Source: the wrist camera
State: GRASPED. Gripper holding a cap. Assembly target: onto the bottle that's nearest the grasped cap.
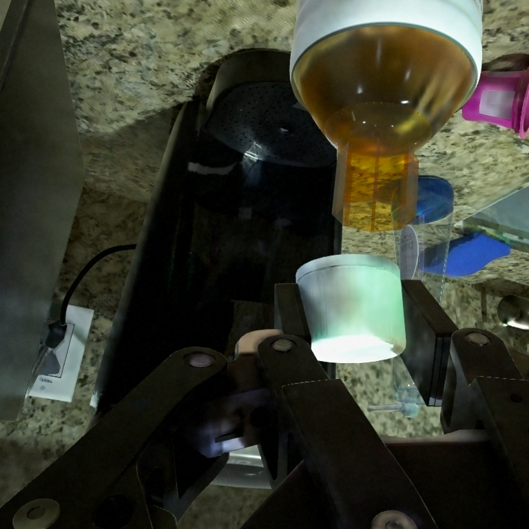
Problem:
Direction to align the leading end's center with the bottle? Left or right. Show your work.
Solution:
Leading end at [346, 273], bottle at [373, 216]
Gap along the axis ≈ 21.4 mm
Pushed straight on, it lands at [352, 211]
Its miss has a component of 21.0 px left
Scale that way ≈ 3.14 px/mm
Offset = 21.0 / 3.14 = 6.7 mm
So: right
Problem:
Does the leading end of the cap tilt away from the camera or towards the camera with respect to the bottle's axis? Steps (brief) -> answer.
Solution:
If it were straight, the cap would be seen about 72° from end-on
It's seen about 68° from end-on
Its rear end leans 72 - 68 = 4° towards the camera, so its leading end points away from the camera
So: away
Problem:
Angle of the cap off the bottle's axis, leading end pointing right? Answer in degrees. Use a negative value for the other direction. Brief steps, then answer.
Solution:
Leading end at [346, 273]
20 mm back along its center line: [349, 336]
If it were straight, that would be at [341, 337]
The difference has a component of 8.2 px right
At about 3.42 px/mm, that's 8.2 / 3.42 = 2.4 mm
Its rear end leans asin(2.4 / 20) = 7° that way, so its leading end points left
So: -7
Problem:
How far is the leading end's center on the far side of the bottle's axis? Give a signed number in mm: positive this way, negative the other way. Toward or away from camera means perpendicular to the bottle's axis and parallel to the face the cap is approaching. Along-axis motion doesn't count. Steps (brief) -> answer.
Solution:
Leading end at [346, 273], bottle at [373, 216]
Gap along the axis ≈ 21.4 mm
Pushed straight on, it lands at [352, 211]
Its miss has a component of 4.1 px towards the camera
Scale that way ≈ 1.29 px/mm
Offset = 4.1 / 1.29 = 3.2 mm
So: -3.2
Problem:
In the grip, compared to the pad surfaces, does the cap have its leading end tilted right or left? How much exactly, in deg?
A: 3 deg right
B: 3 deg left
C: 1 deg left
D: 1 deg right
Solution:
A
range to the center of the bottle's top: 17.9 cm
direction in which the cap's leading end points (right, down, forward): [0.02, -0.92, 0.39]
